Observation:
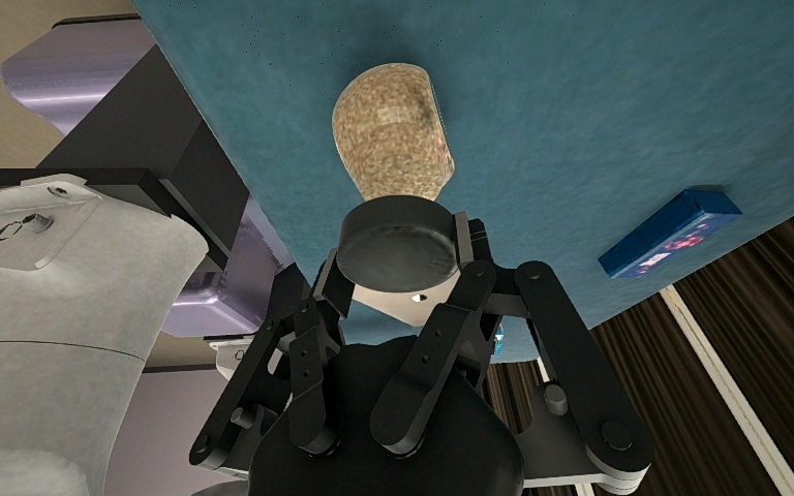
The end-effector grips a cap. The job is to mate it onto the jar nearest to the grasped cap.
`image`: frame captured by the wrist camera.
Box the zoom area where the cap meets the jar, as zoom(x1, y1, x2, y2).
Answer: zoom(260, 110, 480, 330)
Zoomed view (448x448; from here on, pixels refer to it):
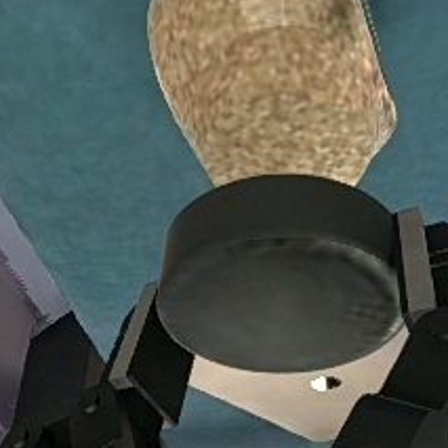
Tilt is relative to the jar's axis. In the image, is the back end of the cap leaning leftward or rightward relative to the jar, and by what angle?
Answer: Leftward, 2°
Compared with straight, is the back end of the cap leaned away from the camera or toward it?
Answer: Toward the camera
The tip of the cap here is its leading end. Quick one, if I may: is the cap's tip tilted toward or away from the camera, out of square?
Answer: Away
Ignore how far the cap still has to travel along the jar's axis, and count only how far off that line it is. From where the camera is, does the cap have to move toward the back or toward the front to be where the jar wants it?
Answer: back
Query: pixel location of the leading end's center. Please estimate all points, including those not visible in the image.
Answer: (283, 259)
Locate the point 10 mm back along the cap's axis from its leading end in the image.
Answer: (284, 289)
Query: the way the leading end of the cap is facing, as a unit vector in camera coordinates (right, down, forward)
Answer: [-0.01, -0.81, 0.58]
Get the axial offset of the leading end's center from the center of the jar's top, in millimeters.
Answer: 43.3
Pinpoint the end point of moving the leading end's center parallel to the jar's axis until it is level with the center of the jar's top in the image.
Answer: (277, 149)
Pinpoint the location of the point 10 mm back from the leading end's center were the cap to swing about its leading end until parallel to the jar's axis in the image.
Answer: (285, 290)
